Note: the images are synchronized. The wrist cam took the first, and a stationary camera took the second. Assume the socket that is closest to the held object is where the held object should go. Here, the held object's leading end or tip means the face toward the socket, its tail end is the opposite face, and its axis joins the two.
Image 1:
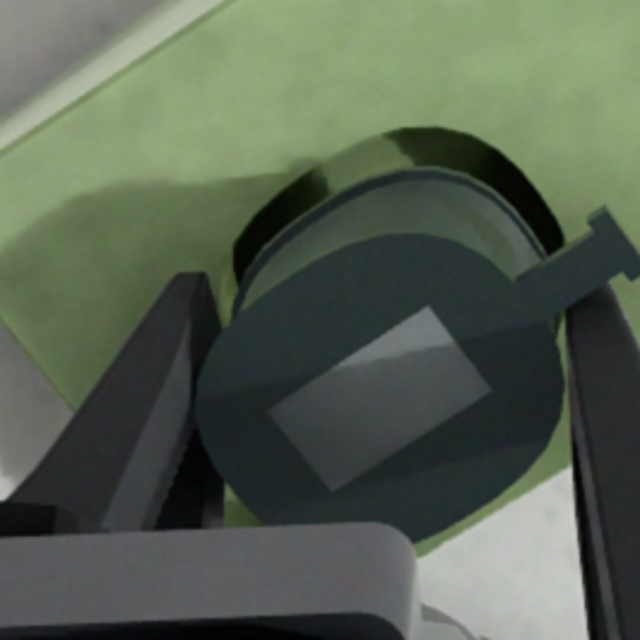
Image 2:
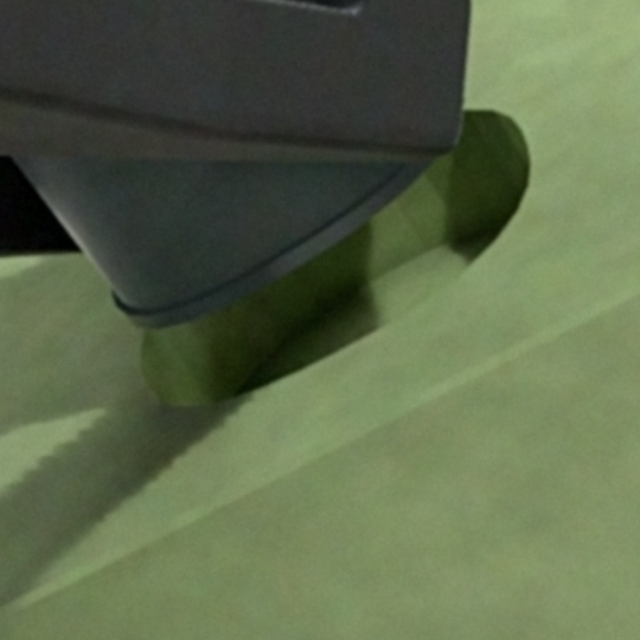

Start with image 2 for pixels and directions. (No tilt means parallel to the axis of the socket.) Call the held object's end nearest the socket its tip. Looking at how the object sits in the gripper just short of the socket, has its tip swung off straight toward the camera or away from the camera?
Its tip has swung 2° toward the camera.
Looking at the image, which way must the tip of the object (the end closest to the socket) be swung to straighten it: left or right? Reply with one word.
left
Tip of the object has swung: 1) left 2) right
2
